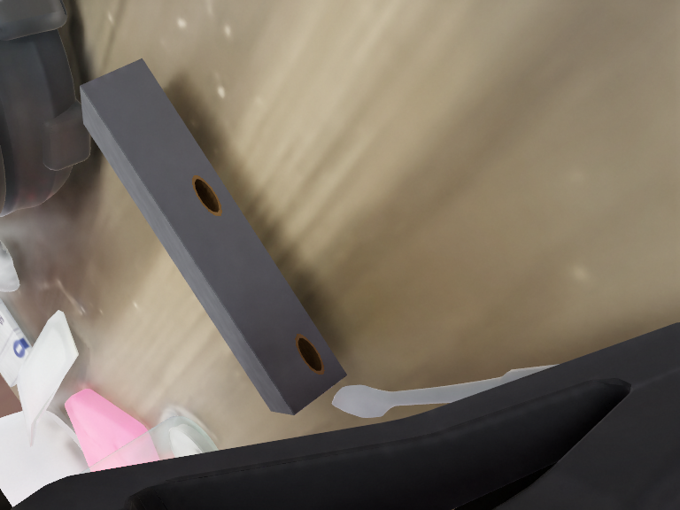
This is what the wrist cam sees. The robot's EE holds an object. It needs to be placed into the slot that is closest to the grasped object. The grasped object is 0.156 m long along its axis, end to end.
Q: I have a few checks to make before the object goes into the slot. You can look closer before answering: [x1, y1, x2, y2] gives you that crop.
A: [250, 290, 450, 490]
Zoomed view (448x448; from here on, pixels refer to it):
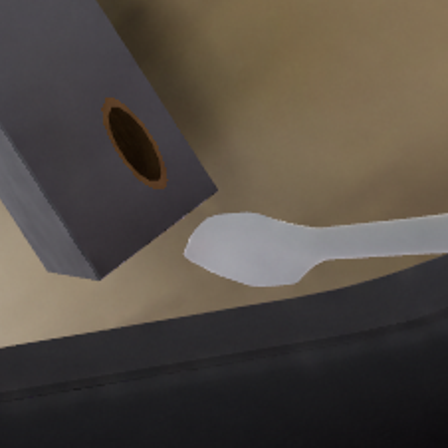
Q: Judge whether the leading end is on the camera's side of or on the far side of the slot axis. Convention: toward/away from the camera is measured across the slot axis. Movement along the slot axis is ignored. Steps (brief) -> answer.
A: Leading end at x=185, y=255, slot at x=134, y=144
Gap along the axis ≈ 22.9 mm
Pushed straight in, it lands at x=116, y=248
Its miss has a component of 19.8 px towards the camera
Scale that way ≈ 8.89 px/mm
Offset = 19.8 / 8.89 = 2.2 mm
Final answer: Camera's side
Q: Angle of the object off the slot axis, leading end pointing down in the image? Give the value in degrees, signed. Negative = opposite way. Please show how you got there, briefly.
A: Leading end at x=185, y=255
30 mm back along its center line: x=393, y=236
If it were straight, that would be at x=318, y=268
The difference has a component of 28.1 px up in the image
At about 13.93 px/mm, that's 28.1 / 13.93 = 2.0 mm
Its back end leans asin(2.0 / 30) = 4° that way, so its leading end points down in the image
Final answer: 4
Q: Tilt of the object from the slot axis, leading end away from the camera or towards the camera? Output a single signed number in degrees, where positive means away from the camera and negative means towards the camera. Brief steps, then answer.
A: Leading end at x=185, y=255
30 mm back along its center line: x=393, y=236
If it were straight, that would be at x=318, y=268
The difference has a component of 81.8 px away from the camera
At about 12.26 px/mm, that's 81.8 / 12.26 = 6.7 mm
Its back end leans asin(6.7 / 30) = 13° that way, so its leading end points towards the camera
Final answer: -13
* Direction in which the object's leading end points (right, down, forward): [-0.53, 0.24, 0.81]
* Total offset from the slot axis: 11.2 mm
